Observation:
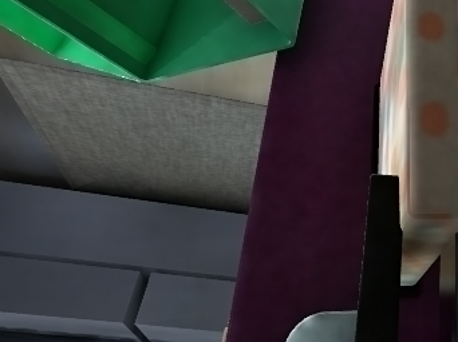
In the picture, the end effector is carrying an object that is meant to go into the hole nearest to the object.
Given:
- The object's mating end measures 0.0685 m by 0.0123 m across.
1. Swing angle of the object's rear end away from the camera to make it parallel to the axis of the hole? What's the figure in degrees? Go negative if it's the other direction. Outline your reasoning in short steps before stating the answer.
If it were straight, the object would be seen about 22° from end-on
It's seen about 19° from end-on
Its rear end leans 22 - 19 = 3° towards the camera, so its leading end points away from the camera
=> 3
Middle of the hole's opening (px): [396, 177]
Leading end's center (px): [396, 172]
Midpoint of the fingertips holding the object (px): [423, 198]
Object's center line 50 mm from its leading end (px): [410, 106]
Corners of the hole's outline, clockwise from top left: [374, 82], [420, 85], [423, 297], [365, 297]
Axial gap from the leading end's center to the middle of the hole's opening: 4.6 mm
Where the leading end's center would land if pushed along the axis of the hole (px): [395, 177]
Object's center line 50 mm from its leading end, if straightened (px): [412, 95]
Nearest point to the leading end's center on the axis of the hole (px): [397, 172]
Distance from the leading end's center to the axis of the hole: 0.3 mm
